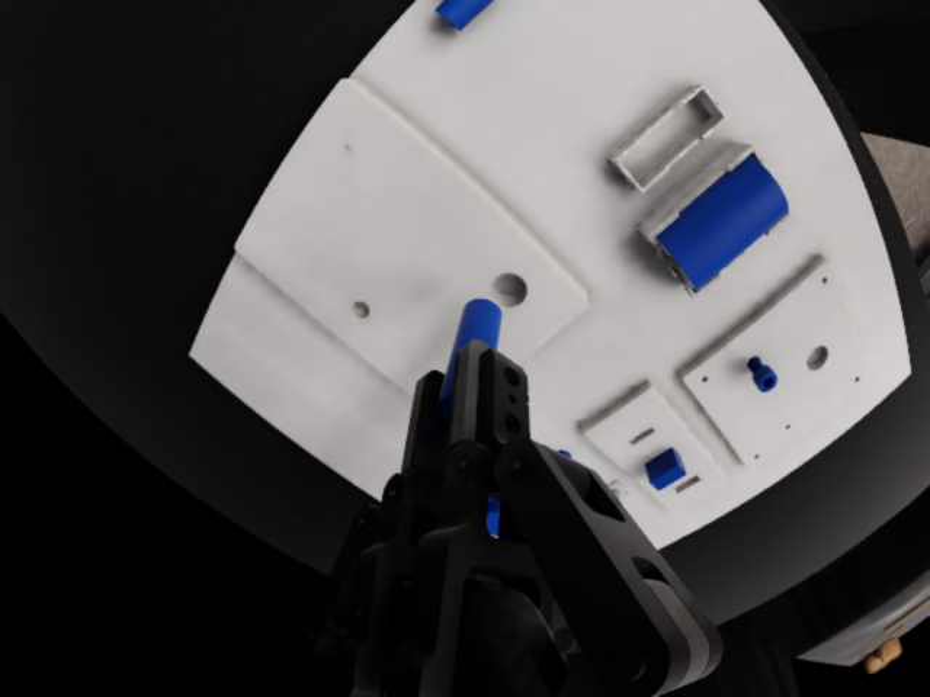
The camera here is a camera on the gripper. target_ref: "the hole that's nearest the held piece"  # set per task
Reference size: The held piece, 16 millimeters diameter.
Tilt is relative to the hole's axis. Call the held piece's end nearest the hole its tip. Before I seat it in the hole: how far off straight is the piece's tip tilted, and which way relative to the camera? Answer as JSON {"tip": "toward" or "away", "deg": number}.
{"tip": "toward", "deg": 14}
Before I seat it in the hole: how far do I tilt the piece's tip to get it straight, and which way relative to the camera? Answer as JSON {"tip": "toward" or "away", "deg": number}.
{"tip": "away", "deg": 14}
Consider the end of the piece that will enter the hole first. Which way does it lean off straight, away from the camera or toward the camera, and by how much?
Toward the camera, 14°
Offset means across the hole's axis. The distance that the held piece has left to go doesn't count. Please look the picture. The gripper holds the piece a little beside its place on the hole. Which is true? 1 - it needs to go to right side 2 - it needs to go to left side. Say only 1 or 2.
1
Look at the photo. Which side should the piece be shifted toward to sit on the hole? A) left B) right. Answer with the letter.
B
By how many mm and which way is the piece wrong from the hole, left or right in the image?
9.7 mm left
